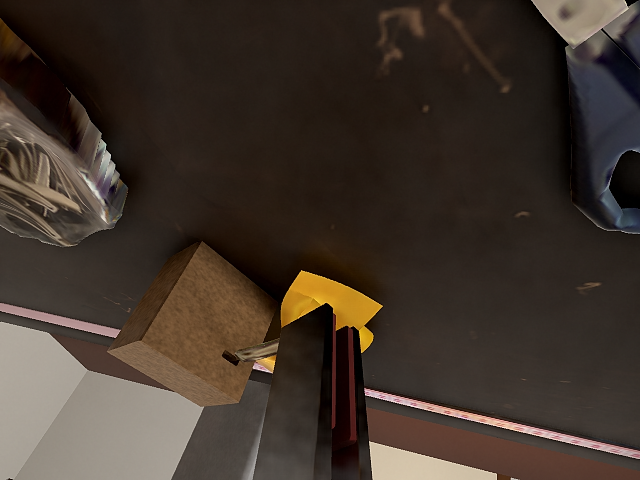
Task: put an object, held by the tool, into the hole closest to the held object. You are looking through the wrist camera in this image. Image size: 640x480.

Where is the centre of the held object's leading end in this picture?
(238, 357)

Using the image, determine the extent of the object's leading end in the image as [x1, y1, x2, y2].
[233, 351, 242, 362]

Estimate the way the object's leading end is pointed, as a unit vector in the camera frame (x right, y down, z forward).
[-0.72, 0.31, 0.61]

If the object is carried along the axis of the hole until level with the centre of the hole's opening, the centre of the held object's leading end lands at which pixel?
(234, 358)

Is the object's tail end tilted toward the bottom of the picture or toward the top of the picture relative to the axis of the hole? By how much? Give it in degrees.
1° up

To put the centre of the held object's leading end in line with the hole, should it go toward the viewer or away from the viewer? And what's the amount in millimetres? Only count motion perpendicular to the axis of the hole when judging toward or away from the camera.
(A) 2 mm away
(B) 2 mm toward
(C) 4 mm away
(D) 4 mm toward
B
